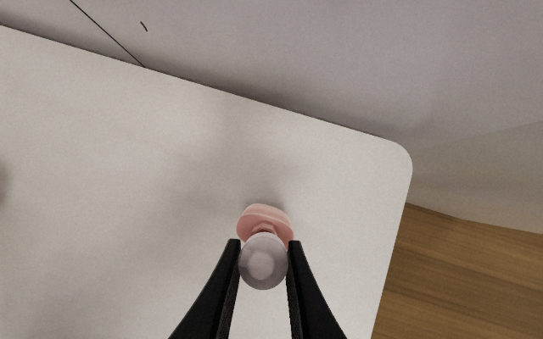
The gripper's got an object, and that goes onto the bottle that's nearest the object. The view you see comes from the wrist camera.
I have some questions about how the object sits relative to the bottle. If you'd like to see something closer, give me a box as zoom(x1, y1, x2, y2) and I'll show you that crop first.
zoom(220, 210, 320, 310)
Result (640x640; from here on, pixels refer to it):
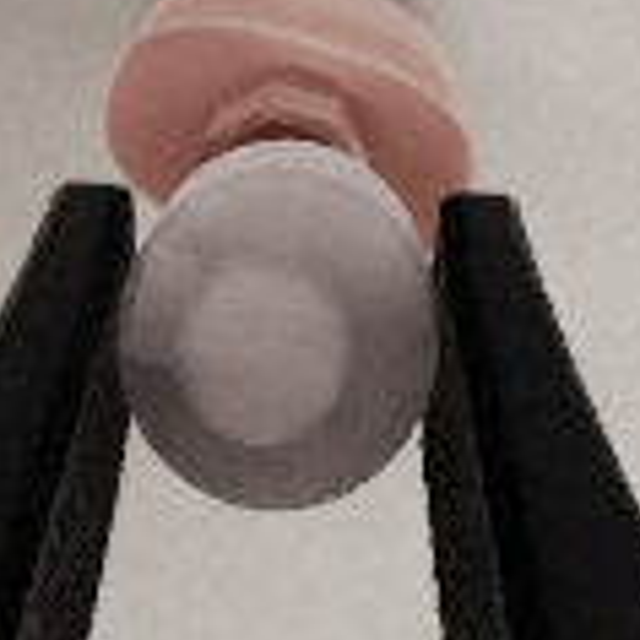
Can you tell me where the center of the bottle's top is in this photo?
(278, 200)
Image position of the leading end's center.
(284, 284)
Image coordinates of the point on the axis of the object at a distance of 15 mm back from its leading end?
(276, 343)
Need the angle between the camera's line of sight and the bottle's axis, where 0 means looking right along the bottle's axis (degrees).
17 deg
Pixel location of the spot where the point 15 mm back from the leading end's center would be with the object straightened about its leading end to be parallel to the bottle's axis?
(276, 357)
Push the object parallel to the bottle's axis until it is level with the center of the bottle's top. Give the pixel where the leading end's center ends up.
(293, 205)
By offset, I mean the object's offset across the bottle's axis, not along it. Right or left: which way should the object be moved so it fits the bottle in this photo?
left
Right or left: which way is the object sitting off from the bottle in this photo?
right
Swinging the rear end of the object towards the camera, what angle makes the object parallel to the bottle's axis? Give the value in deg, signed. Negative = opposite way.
-4
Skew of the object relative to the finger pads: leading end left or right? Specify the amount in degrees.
Right, 2 deg
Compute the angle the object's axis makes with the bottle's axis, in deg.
4 deg
